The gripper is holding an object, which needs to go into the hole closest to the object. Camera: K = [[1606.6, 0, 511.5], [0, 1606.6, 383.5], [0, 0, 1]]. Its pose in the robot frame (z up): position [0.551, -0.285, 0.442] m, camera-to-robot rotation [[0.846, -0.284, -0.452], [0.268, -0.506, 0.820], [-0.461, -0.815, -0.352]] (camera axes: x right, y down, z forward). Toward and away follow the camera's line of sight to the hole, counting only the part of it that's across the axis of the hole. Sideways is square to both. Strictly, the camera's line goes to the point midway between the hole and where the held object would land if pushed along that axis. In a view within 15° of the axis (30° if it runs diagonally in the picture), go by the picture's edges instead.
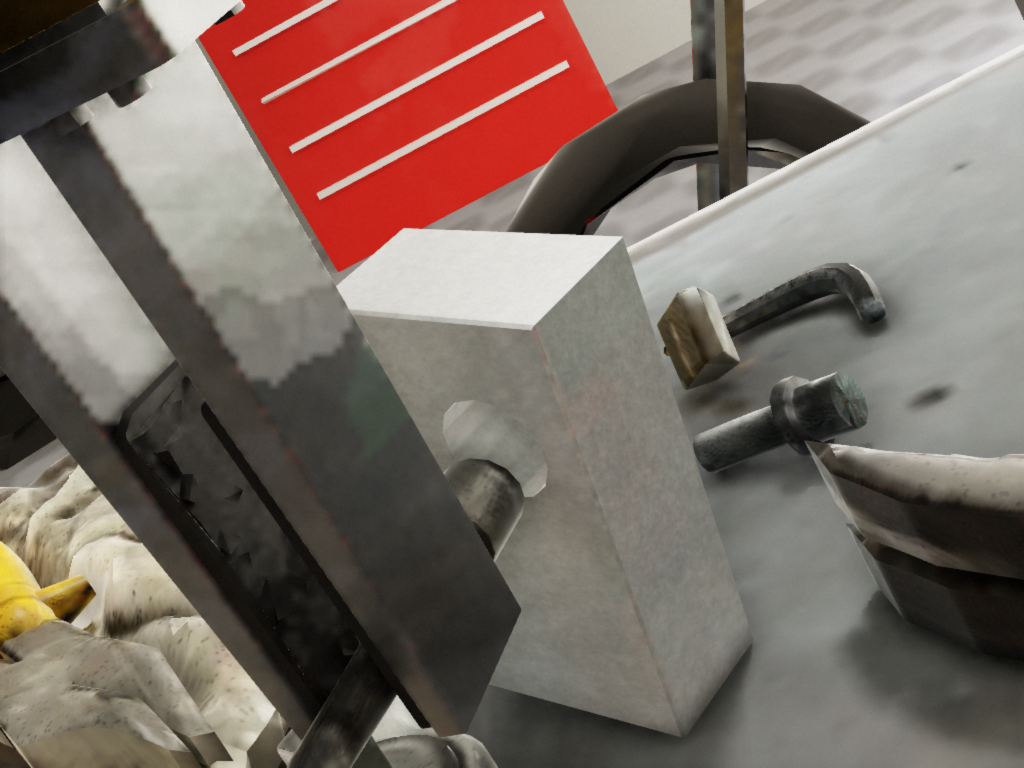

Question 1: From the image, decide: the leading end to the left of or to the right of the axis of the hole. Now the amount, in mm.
3 mm right
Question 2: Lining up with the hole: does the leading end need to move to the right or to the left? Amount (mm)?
3 mm left
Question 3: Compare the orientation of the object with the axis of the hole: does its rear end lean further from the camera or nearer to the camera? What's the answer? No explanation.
Nearer
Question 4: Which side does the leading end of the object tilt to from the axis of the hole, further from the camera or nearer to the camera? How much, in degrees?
18 degrees further
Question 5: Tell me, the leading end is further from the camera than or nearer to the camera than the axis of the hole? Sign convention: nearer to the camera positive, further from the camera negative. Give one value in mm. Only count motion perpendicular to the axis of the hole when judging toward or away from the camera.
-3
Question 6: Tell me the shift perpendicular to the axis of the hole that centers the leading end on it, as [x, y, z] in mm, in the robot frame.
[1.2, -0.5, 4.3]
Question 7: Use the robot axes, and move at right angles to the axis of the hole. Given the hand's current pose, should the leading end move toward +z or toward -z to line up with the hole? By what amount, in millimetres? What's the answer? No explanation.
4 mm +z
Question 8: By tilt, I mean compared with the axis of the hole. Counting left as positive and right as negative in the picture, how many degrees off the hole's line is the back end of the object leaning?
-8°
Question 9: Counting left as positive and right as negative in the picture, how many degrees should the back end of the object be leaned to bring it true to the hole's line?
8°
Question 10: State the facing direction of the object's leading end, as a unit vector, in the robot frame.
[0.04, 1.00, -0.02]
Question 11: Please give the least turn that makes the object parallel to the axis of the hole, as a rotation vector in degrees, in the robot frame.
[1, -1, -19]
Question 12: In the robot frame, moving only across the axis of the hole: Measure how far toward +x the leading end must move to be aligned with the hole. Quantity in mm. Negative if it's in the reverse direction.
1
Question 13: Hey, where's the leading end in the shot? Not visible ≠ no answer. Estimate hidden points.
[481, 494]
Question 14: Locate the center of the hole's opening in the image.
[494, 449]
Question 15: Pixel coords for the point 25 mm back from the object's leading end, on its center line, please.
[420, 596]
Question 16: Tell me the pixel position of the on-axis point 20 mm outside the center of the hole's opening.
[413, 534]
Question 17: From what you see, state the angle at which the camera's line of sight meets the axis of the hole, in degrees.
56
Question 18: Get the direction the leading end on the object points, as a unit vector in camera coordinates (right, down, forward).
[0.31, -0.50, 0.81]
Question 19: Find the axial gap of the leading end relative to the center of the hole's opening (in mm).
5
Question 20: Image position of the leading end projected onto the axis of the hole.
[474, 470]
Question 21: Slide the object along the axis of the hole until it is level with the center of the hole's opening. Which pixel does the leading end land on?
[501, 472]
